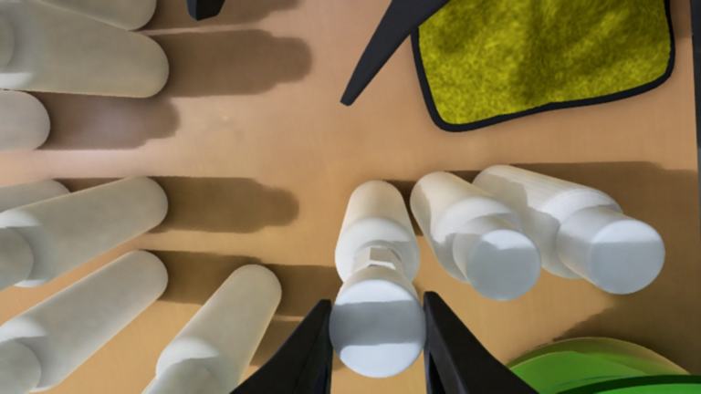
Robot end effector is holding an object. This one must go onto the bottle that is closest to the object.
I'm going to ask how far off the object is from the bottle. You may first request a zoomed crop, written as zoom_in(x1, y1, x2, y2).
zoom_in(270, 184, 480, 394)
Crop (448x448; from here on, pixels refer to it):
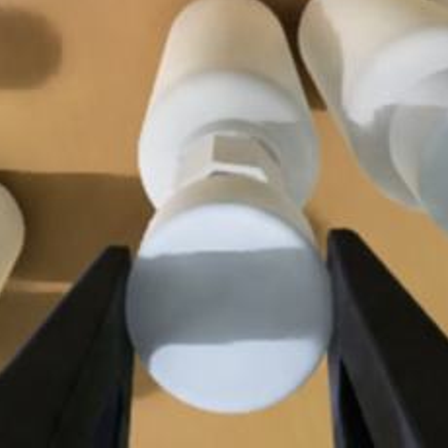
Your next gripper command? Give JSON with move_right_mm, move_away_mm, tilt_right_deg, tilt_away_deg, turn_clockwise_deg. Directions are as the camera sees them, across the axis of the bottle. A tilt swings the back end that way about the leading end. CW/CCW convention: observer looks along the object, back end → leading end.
{"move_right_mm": 0.1, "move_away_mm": 3.0, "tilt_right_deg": 0, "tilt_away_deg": 13, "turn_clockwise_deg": 0}
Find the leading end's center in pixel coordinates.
(229, 263)
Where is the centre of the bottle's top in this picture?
(229, 217)
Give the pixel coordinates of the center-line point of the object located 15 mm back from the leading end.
(229, 291)
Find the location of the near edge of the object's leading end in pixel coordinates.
(227, 173)
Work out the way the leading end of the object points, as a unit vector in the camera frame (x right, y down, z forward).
[0.07, 0.03, 1.00]
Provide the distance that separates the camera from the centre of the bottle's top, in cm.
15.3 cm
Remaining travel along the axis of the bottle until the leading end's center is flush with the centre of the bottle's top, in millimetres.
22.8 mm
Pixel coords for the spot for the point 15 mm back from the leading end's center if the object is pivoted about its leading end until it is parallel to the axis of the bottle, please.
(230, 318)
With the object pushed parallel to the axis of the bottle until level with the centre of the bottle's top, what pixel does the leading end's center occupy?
(228, 200)
